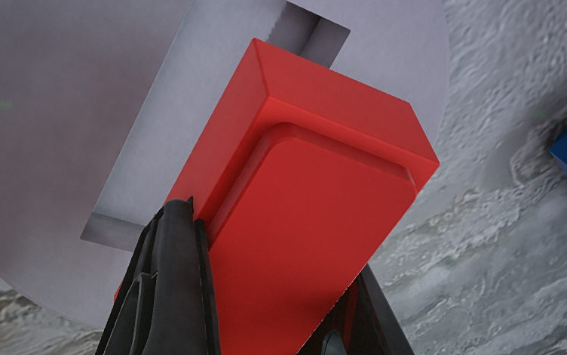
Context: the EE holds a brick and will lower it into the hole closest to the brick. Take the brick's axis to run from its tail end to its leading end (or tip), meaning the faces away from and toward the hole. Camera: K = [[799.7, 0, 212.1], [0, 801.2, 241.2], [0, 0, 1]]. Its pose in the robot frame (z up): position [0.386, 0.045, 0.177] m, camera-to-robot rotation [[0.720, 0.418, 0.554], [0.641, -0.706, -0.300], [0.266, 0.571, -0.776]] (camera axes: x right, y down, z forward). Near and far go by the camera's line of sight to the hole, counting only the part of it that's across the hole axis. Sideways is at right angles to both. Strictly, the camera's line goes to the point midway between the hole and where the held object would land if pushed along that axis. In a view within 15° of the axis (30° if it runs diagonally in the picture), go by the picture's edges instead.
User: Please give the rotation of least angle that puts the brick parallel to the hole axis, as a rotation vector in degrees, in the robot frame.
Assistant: [-10, 6, 0]
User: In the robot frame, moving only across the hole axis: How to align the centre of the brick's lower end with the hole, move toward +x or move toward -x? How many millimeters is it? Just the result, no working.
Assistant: 2 mm +x
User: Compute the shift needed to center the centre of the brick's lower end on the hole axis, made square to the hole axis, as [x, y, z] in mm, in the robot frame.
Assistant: [1.5, -0.7, 0.0]
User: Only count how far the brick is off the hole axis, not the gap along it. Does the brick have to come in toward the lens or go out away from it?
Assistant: out
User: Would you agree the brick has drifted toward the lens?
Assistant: Yes
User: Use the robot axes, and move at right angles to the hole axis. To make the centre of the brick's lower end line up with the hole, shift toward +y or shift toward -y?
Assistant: -y
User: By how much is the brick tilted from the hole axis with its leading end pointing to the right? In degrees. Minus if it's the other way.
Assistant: +11.8
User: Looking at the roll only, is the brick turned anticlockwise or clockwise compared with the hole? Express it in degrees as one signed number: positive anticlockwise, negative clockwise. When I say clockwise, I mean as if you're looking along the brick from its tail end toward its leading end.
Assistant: +2.6
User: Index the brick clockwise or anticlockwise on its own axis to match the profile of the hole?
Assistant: Clockwise
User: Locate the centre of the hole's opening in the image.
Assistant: (210, 138)
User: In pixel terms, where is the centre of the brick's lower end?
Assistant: (249, 207)
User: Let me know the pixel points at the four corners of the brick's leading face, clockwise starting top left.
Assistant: (253, 36), (410, 102), (247, 334), (113, 296)
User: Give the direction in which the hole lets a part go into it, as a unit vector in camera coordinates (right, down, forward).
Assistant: [-0.27, -0.57, 0.78]
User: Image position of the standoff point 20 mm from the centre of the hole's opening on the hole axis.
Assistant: (236, 183)
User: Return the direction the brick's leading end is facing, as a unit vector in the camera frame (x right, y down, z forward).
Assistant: [-0.07, -0.64, 0.76]
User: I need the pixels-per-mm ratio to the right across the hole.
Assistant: 4.4
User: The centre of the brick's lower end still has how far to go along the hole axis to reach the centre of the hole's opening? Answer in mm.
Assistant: 31 mm
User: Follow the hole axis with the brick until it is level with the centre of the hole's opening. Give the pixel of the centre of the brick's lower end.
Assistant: (207, 132)
